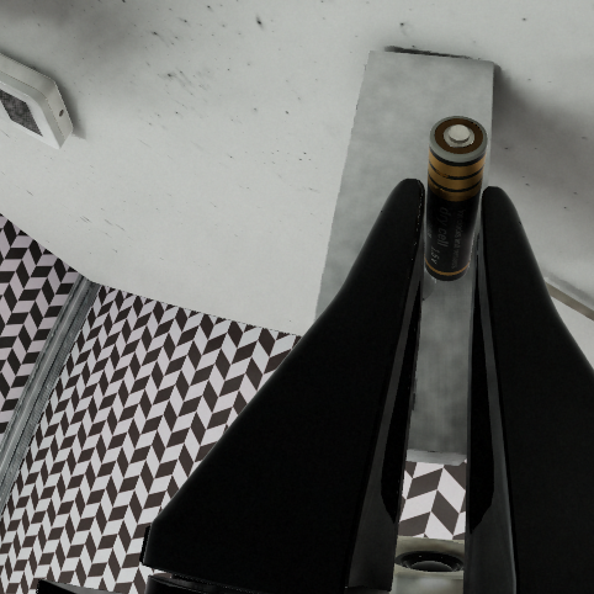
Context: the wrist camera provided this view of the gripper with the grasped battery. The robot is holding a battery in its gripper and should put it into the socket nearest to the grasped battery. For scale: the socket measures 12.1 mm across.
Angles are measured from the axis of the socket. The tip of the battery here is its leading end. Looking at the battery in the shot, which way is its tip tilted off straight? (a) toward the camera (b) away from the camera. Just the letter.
a
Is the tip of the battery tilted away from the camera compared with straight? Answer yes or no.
no
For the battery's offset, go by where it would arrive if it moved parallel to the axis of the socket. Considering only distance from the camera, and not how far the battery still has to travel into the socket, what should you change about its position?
Move it closer to the camera
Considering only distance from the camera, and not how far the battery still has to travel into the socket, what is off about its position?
It is too far from the camera
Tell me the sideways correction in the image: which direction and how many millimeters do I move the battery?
Left, 8.2 mm
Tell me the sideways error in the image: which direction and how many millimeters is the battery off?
Right, 8.2 mm
